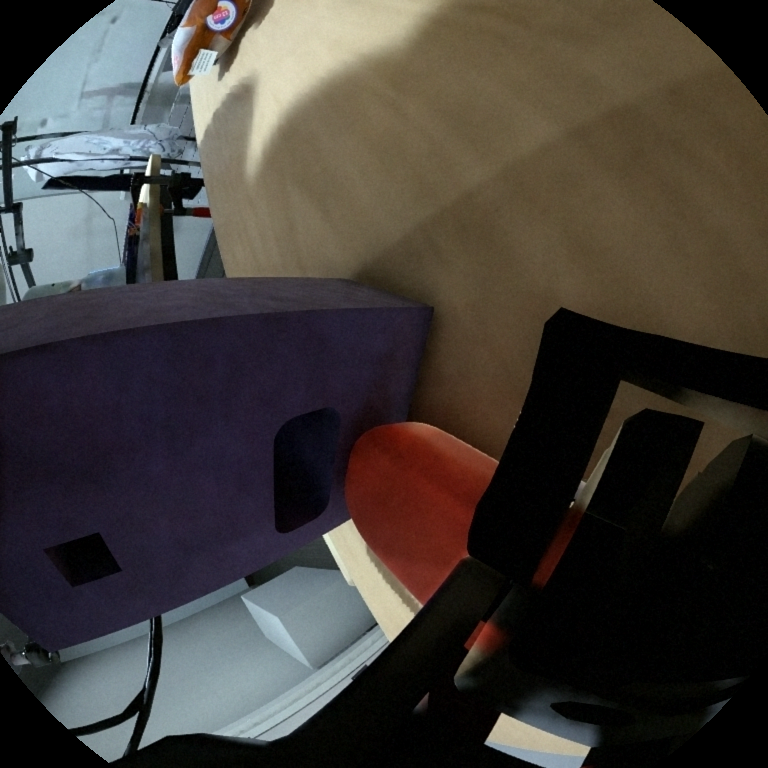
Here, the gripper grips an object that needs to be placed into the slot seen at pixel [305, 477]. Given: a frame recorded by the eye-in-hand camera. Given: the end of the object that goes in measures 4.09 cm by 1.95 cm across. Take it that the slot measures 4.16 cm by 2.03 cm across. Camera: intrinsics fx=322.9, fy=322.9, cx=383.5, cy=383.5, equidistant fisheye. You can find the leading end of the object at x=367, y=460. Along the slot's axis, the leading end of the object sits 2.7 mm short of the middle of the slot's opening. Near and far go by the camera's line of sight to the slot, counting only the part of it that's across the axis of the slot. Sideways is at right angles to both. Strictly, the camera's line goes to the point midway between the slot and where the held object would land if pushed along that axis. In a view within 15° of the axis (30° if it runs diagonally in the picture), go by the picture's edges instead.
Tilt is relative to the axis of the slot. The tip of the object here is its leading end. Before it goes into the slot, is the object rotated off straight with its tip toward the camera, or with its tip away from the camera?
It's rotated with its tip away from the camera.
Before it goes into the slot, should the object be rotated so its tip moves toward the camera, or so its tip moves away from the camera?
It should be rotated so its tip moves toward the camera.
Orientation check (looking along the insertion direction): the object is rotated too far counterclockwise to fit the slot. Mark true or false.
False
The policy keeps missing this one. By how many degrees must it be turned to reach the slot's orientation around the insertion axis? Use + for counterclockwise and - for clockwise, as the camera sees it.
6°
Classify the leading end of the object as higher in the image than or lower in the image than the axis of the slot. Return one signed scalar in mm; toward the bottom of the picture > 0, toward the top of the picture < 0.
-15
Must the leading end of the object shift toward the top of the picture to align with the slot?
no
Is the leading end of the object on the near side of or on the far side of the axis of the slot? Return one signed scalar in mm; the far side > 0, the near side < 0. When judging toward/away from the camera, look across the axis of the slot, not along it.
+15
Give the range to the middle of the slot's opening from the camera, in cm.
8.9 cm
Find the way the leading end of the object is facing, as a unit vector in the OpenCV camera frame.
[-0.60, -0.36, 0.71]
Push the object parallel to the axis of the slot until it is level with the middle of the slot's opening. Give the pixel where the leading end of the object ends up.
x=361, y=456
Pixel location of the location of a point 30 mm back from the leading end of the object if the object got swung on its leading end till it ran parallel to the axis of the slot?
x=446, y=517
